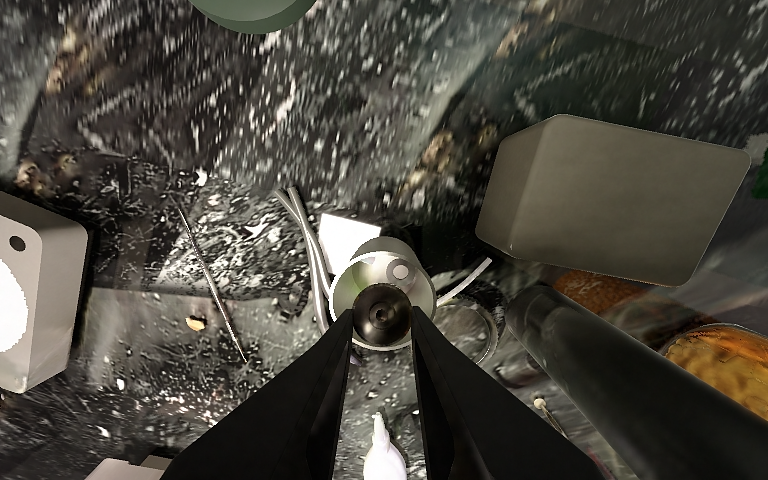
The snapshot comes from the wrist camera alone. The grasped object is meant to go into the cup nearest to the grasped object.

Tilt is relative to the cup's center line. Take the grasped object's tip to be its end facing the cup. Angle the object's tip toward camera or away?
toward
